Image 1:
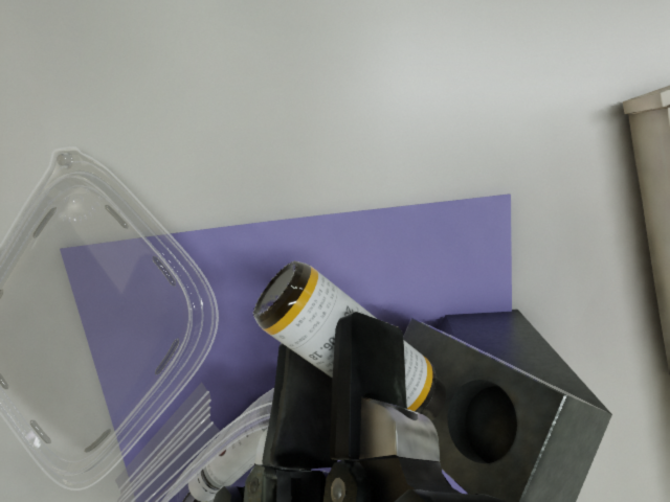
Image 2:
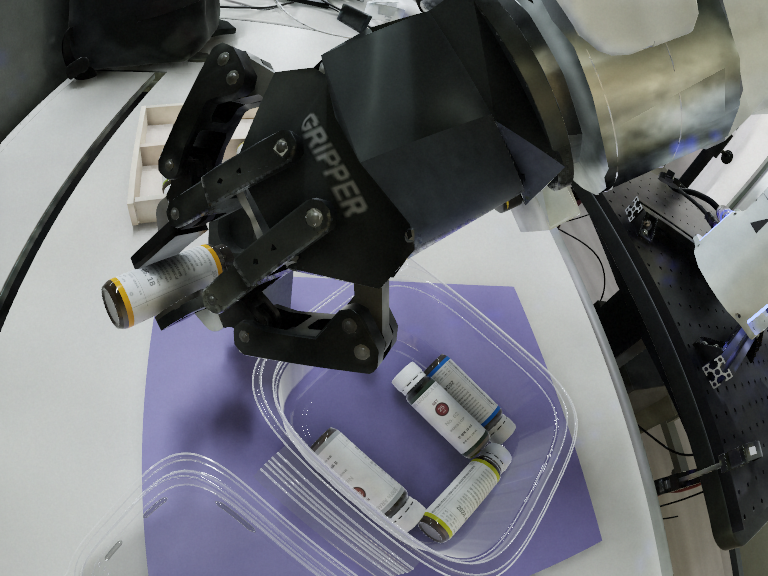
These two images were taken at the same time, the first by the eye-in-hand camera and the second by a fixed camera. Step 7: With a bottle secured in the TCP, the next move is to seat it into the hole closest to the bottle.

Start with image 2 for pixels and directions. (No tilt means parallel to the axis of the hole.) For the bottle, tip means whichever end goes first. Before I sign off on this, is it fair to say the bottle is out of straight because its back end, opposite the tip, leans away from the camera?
Yes
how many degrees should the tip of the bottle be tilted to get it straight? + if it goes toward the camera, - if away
-16°
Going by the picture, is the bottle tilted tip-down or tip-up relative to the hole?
tip-up
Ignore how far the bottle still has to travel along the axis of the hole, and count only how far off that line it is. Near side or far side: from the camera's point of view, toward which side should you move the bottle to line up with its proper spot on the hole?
Near side
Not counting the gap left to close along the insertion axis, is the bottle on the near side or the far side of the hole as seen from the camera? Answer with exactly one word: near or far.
far
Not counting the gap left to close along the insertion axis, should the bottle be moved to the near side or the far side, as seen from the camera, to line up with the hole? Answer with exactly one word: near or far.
near
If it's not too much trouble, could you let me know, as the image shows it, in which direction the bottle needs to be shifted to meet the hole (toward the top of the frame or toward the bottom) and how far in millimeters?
Toward the top of the frame, 14.9 mm
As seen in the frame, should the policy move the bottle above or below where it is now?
Above
